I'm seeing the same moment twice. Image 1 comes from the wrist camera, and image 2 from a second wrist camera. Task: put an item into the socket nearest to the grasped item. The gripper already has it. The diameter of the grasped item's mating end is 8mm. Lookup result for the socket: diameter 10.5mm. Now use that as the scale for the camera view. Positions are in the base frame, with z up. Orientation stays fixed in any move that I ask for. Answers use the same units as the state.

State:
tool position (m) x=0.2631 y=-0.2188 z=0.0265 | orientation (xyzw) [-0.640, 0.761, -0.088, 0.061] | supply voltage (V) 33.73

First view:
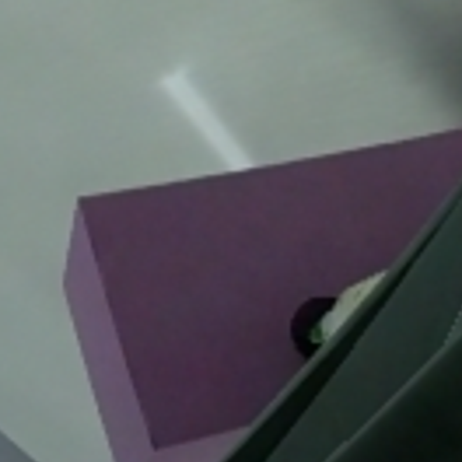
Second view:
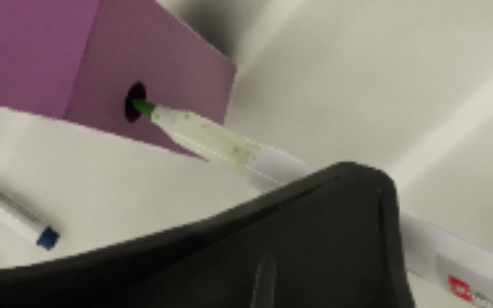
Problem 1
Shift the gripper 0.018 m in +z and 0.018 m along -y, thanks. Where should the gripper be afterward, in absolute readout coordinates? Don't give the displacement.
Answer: x=0.2631 y=-0.2368 z=0.0445
